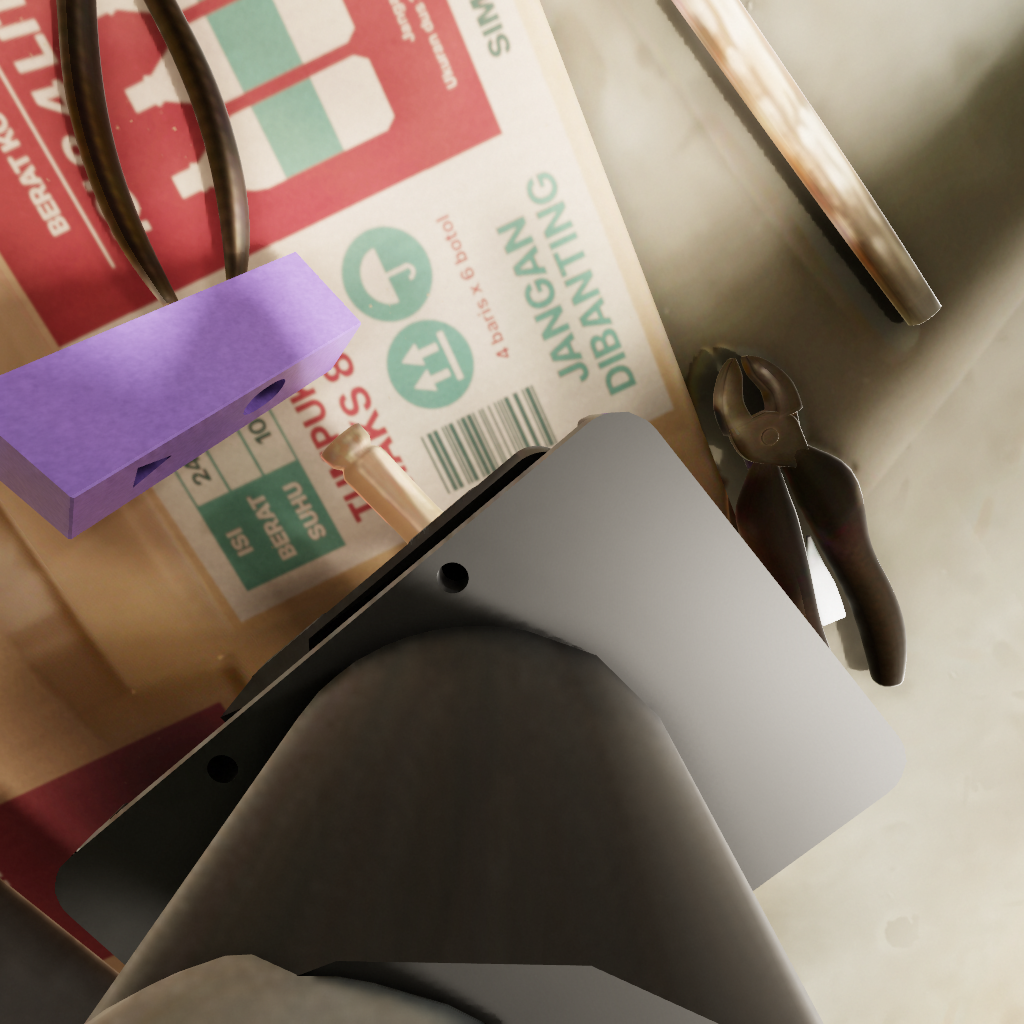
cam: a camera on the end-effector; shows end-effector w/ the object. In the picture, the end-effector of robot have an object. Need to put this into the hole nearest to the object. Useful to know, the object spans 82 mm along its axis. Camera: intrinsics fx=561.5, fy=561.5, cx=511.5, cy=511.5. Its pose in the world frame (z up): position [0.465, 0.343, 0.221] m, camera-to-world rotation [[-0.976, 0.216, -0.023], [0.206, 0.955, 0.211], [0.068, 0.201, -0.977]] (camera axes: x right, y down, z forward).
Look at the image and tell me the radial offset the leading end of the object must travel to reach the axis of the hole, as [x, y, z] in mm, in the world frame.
[6.8, 4.0, -4.2]
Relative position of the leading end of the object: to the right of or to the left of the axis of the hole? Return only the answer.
Right
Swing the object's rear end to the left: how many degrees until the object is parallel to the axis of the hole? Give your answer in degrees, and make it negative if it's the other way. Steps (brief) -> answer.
Leading end at (338,438)
30 mm back along its center line: (409,511)
If it were straight, that would be at (410,511)
The difference has a component of 0.4 px to the left
At about 3.3 px/mm, that's 0.4 / 3.3 = 0.1 mm
Its rear end leans asin(0.1 / 30) = 0° that way
Answer: 0
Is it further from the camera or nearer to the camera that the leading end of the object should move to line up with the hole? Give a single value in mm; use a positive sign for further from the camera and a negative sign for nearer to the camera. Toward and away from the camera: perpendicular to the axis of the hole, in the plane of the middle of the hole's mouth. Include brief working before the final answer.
Leading end at (338,438), hole at (264,396)
Gap along the axis ≈ 23.5 mm
Pushed straight in, it lands at (278,378)
Its miss has a component of 5.1 px nearer to the camera
Scale that way ≈ 0.85 px/mm
Offset = 5.1 / 0.85 = 6.0 mm
Answer: 6.0
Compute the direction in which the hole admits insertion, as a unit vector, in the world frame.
[0.50, -0.86, 0.00]
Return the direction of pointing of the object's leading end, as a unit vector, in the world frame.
[0.50, -0.87, 0.00]
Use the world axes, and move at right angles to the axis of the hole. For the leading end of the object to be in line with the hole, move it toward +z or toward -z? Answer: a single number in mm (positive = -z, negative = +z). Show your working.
Move to the right ≈ -6.7 mm, along [-0.84, -0.49, -0.24]
Move further from the camera ≈ 5.9 mm, along [0.20, 0.12, -0.97]
z: -6.7 × -0.24 + 5.9 × -0.97 = -4.1 mm
Answer: 4.1
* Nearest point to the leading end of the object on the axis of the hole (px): (323,455)
